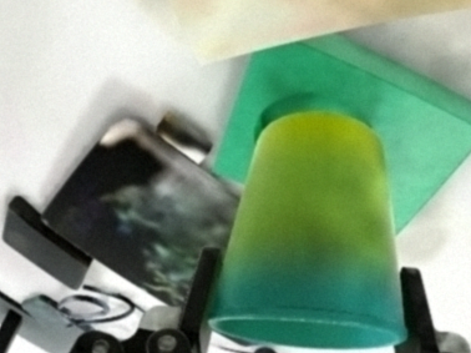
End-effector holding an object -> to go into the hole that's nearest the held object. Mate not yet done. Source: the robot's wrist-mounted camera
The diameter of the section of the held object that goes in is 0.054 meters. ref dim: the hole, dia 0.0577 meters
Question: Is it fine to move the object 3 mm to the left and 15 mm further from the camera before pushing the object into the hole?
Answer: Not yet. Tilt the object's rear end 5.4 deg to the left and 16.1 deg nearer to the camera, pivoting on its leading end. Then make that move, and guide it straight in.
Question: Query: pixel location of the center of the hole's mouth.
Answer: (314, 144)
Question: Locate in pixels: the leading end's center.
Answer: (320, 148)
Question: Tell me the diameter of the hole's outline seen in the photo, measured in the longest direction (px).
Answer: 123
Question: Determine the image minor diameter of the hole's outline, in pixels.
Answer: 96
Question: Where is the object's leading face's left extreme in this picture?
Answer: (258, 141)
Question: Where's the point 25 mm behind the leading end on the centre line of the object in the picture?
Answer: (316, 203)
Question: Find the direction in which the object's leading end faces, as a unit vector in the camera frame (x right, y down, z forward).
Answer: [0.08, -0.85, 0.51]
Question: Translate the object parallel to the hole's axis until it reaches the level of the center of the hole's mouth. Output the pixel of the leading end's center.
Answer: (325, 120)
